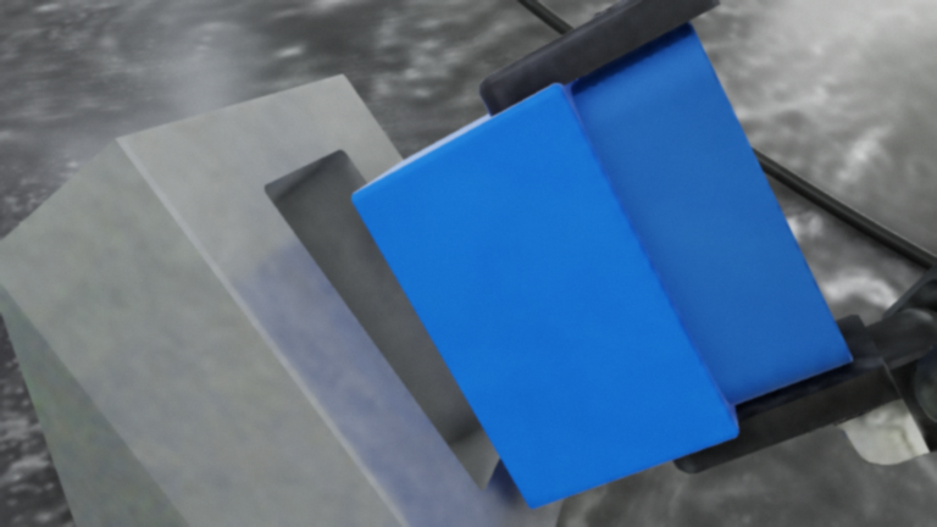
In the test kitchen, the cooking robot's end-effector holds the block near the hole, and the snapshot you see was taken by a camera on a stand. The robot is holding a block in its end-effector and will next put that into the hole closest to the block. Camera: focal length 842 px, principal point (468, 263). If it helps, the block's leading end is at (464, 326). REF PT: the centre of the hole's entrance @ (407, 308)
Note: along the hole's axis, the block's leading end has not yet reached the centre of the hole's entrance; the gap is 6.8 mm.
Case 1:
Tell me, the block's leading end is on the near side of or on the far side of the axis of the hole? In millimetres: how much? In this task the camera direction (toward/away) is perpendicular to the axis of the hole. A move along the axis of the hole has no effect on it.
Far side, 2.9 mm
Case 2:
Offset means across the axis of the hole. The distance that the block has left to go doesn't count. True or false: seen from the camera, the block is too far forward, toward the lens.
False
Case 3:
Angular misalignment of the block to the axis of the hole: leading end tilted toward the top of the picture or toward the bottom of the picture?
Up
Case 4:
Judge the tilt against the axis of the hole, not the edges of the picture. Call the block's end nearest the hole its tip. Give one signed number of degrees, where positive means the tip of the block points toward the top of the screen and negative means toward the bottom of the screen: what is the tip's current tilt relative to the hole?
6
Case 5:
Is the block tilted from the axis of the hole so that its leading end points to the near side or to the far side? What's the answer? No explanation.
Near side
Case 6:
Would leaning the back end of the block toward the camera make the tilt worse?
No
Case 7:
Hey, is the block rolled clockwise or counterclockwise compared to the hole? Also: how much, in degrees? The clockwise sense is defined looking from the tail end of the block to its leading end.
Counterclockwise, 1 deg
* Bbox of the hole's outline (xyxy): [261, 148, 523, 494]
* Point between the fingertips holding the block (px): (561, 283)
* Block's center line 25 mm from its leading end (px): (585, 271)
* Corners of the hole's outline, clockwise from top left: (261, 186), (342, 148), (523, 405), (483, 494)
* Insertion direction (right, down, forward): [-0.78, 0.48, 0.41]
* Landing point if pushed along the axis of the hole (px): (436, 342)
